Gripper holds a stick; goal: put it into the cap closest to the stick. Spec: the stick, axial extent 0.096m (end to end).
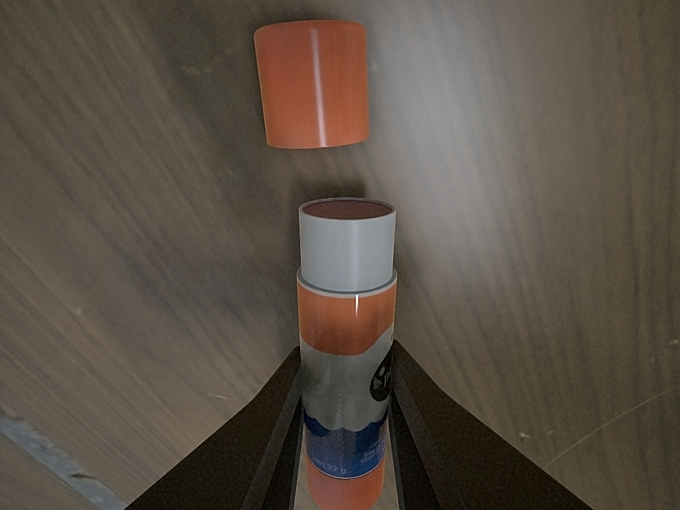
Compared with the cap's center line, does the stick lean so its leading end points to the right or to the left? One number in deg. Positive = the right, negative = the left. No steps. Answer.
3

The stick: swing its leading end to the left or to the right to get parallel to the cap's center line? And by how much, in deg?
3° left

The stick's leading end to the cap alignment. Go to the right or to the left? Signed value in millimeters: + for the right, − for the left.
-6

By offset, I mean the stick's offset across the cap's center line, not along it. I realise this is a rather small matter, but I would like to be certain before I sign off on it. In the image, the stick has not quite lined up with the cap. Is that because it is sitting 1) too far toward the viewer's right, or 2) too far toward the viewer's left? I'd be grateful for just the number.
1

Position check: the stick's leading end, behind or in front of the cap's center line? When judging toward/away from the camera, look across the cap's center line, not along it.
in front

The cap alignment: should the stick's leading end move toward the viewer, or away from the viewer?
away

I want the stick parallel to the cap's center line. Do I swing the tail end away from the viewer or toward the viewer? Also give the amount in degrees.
6° away

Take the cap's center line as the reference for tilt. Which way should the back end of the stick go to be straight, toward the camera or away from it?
Away from the camera, by 6°.

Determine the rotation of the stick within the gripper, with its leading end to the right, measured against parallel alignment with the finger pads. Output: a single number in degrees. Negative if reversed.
0
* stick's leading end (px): [347, 207]
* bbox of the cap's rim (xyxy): [270, 132, 365, 148]
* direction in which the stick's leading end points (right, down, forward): [0.00, -0.93, -0.36]
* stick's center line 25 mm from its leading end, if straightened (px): [351, 291]
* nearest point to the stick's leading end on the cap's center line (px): [322, 192]
